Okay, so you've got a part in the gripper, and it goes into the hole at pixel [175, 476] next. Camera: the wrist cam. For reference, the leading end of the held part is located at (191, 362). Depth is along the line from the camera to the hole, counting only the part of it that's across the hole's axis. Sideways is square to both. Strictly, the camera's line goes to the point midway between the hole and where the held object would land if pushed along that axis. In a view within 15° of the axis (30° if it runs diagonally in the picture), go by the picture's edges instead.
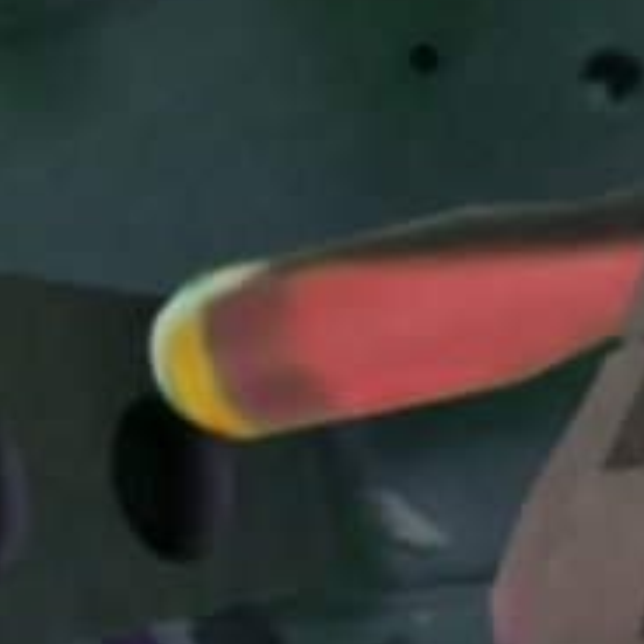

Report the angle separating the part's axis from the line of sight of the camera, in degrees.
55°

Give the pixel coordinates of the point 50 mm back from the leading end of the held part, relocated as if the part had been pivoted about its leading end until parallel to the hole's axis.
(458, 314)

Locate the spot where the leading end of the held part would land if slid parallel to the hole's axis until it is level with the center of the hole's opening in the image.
(148, 368)

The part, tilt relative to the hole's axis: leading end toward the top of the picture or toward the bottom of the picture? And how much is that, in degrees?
Down, 1°

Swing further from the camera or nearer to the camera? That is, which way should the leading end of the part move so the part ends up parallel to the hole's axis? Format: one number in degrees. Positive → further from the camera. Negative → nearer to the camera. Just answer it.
0
